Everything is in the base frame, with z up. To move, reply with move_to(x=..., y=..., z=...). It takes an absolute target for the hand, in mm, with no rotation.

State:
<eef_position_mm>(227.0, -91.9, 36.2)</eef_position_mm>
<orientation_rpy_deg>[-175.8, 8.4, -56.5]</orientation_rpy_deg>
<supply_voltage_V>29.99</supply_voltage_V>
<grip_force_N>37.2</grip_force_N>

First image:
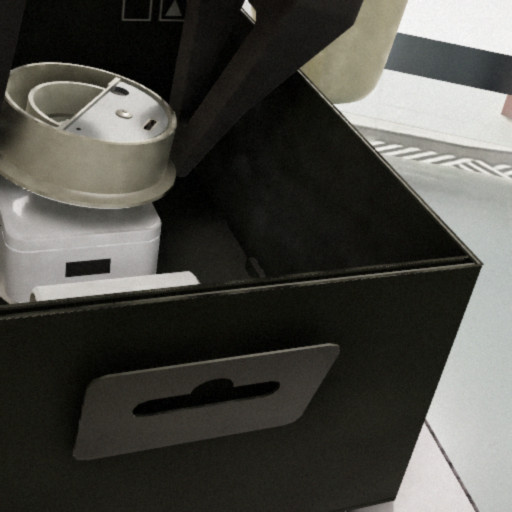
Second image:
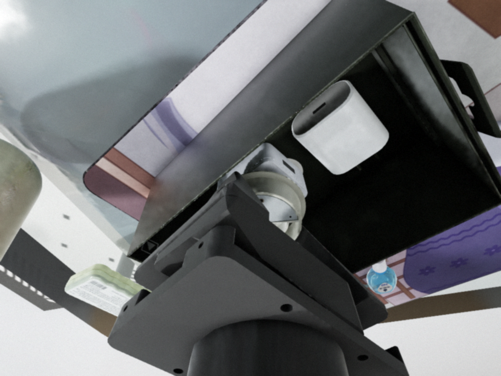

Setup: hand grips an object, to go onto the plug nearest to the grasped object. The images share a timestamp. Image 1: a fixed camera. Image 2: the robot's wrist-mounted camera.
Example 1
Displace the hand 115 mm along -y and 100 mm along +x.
move_to(x=327.0, y=-206.9, z=36.2)
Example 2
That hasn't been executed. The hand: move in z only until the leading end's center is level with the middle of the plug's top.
move_to(x=227.0, y=-91.9, z=26.2)
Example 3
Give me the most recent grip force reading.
37.2 N
